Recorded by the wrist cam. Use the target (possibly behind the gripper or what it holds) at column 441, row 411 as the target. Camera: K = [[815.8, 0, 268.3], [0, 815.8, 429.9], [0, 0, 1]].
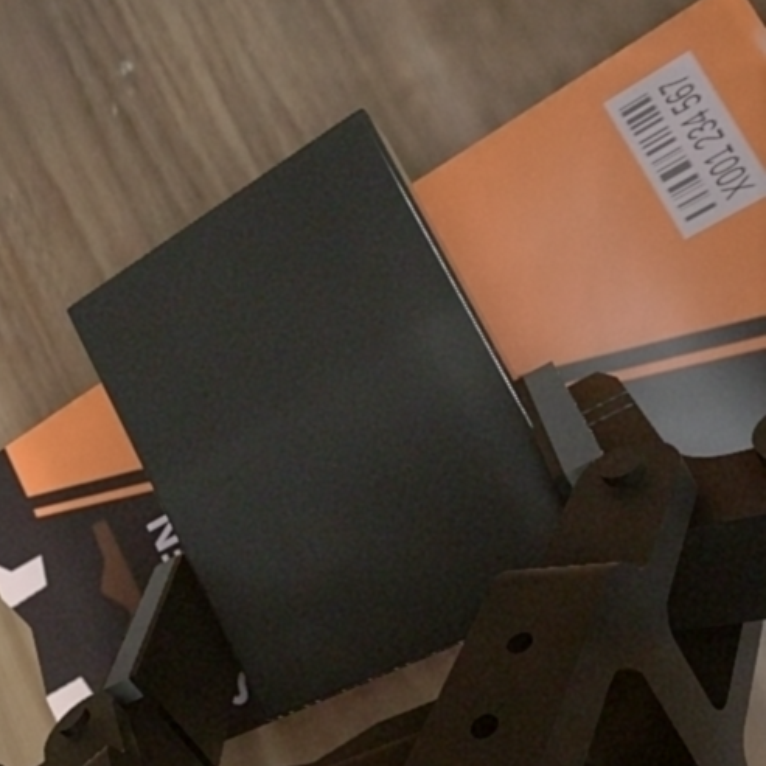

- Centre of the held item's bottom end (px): (339, 422)
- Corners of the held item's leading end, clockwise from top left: (113, 314), (384, 134), (615, 554), (297, 688)
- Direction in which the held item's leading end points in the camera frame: [0.34, -0.06, 0.94]
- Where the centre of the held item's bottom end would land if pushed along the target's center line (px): (362, 419)
